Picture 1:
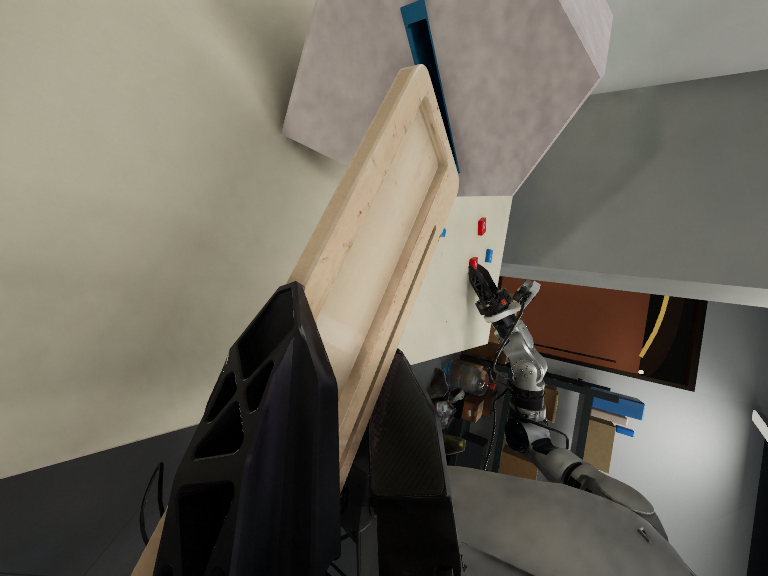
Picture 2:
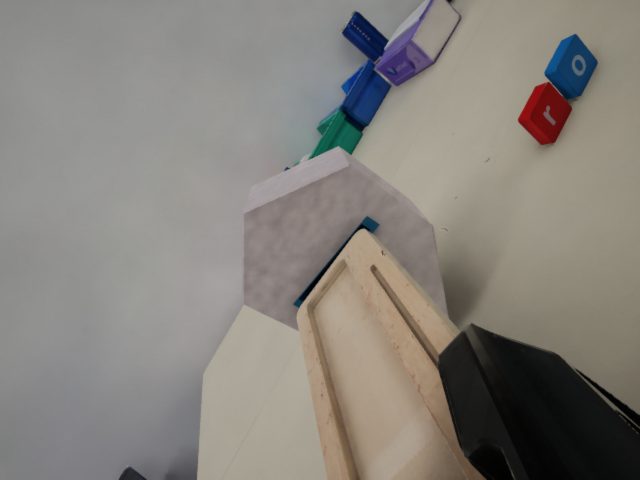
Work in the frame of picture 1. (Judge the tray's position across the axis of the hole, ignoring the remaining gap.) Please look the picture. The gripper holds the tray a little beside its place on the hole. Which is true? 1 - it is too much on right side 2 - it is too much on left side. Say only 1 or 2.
1
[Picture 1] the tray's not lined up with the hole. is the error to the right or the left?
to the right
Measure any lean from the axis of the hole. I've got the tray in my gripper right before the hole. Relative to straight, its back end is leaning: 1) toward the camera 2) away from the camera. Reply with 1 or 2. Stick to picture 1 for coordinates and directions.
2
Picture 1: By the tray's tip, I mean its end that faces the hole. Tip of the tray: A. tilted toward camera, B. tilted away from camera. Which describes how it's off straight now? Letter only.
A
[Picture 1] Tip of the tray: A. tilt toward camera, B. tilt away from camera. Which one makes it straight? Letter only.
B
